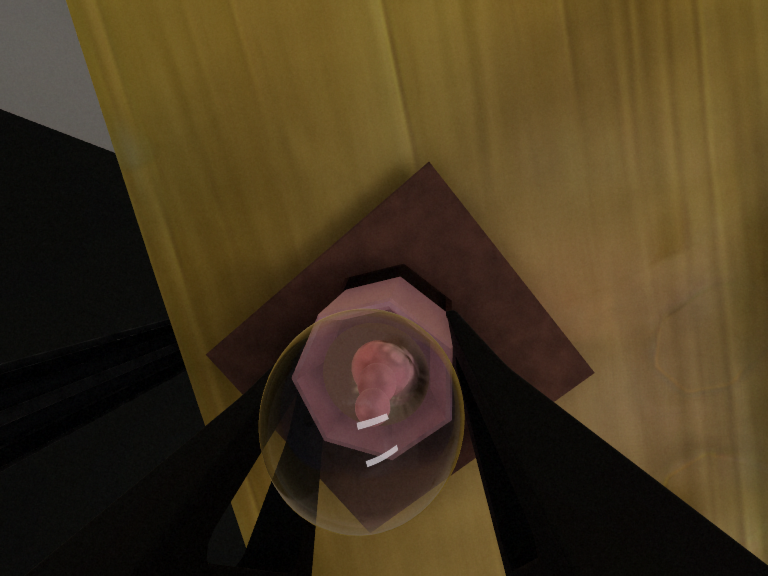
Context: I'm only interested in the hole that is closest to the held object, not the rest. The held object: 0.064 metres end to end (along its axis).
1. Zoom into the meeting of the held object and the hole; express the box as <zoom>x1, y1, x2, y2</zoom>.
<zoom>210, 180, 560, 530</zoom>
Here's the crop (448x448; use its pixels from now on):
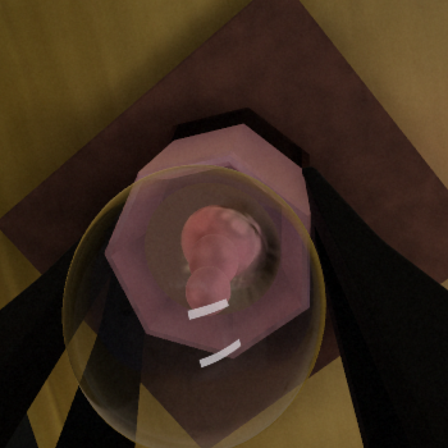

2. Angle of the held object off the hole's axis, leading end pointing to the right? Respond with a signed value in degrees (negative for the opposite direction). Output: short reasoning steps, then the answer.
Leading end at (226,203)
50 mm back along its center line: (191,301)
If it were straight, that would be at (222,304)
The difference has a component of 31.2 px to the left
At about 6.54 px/mm, that's 31.2 / 6.54 = 4.8 mm
Its tail end leans asin(4.8 / 50) = 6° that way, so its leading end points to the right
Answer: 6

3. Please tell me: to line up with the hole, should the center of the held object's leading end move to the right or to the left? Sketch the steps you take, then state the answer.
Leading end at (226,203), hole at (229,193)
Gap along the axis ≈ 2.4 mm
Pushed straight in, it lands at (226,200)
Its miss has a component of 2.4 px to the left
Scale that way ≈ 3.24 px/mm
Offset = 2.4 / 3.24 = 0.7 mm
Answer: right

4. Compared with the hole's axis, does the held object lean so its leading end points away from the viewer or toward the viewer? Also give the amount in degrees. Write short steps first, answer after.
Leading end at (226,203)
50 mm back along its center line: (191,301)
If it were straight, that would be at (222,304)
The difference has a component of 0.7 px toward the viewer
At about 6.13 px/mm, that's 0.7 / 6.13 = 0.1 mm
Its tail end leans asin(0.1 / 50) = 0° that way
Answer: 0 degrees

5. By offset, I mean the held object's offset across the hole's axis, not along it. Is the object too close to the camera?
No.
